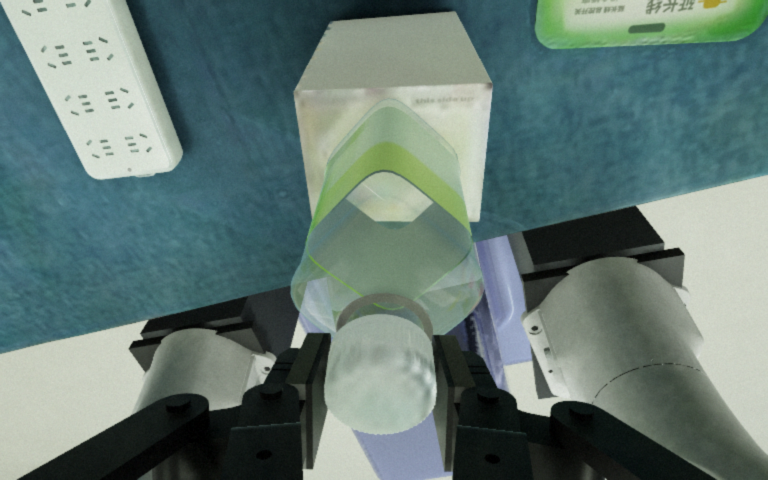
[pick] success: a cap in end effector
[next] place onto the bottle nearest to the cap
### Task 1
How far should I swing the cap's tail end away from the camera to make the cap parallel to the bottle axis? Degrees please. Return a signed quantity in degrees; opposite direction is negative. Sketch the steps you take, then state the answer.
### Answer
If it were straight, the cap would be seen about 46° from end-on
It's seen about 43° from end-on
Its tail end leans 46 - 43 = 3° closer to the camera, so its leading end points farther from the camera
Final answer: 3
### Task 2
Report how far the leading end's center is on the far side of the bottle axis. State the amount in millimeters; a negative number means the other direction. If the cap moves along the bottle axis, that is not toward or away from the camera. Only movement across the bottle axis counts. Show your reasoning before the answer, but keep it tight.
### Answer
Leading end at [381, 354], bottle at [384, 333]
Gap along the axis ≈ 11.3 mm
Pushed straight on, it lands at [382, 329]
Its miss has a component of 4.0 px closer to the camera
Scale that way ≈ 2.25 px/mm
Offset = 4.0 / 2.25 = 1.8 mm
Final answer: -1.8
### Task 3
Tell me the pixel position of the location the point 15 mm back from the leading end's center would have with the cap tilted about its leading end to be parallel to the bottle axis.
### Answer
[379, 393]
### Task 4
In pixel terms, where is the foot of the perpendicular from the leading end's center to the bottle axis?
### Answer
[383, 358]
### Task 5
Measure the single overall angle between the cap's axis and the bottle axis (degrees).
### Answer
3°
